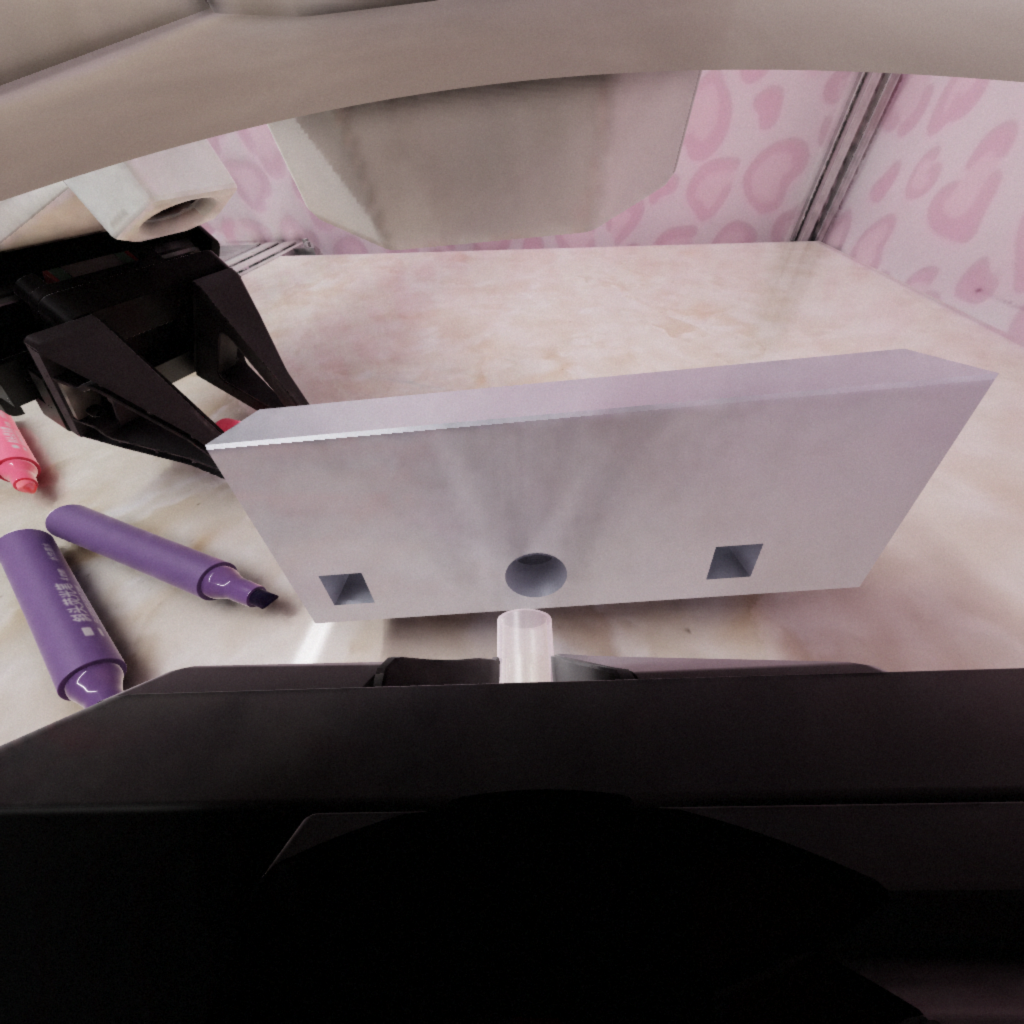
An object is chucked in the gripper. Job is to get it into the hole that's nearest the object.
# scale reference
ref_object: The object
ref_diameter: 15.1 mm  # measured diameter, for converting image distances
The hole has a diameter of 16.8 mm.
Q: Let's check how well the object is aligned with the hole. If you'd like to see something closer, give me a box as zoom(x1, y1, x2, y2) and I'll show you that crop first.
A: zoom(380, 530, 610, 760)
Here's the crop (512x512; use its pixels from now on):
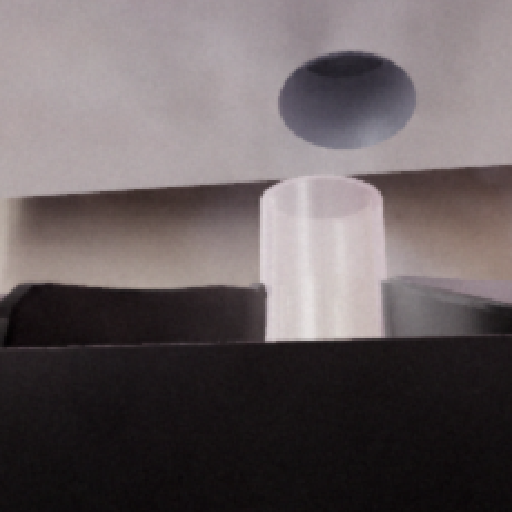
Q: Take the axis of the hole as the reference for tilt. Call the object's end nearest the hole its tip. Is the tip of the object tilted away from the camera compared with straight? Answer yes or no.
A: no
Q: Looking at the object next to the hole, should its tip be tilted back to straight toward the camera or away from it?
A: Its tip should be tilted back away from the camera.
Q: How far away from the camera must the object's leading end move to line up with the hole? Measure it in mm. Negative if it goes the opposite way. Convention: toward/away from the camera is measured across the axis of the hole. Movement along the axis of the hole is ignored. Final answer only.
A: -11.6
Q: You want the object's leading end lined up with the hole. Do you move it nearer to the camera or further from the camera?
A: Nearer
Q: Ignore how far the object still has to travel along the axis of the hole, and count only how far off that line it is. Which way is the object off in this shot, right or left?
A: It's off to the left.
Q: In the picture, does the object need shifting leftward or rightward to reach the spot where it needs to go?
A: It needs shifting rightward.
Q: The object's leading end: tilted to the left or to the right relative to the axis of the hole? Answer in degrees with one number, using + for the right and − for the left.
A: 1.2
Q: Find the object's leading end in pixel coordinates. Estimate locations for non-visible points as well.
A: (321,199)
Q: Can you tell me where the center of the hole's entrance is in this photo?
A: (347,103)
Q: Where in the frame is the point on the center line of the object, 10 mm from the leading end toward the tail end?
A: (323,281)
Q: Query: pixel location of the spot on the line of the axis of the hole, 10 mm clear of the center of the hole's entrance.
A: (352,167)
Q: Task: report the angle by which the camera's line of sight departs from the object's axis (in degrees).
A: 67.6°
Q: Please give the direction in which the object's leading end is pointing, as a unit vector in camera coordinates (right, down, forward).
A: [-0.01, -0.78, 0.62]
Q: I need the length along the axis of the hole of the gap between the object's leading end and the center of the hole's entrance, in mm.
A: 5.1 mm
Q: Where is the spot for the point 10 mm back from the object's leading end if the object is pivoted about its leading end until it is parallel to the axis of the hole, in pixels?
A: (324,270)
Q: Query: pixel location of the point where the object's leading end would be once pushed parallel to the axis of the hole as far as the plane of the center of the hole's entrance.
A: (319,168)
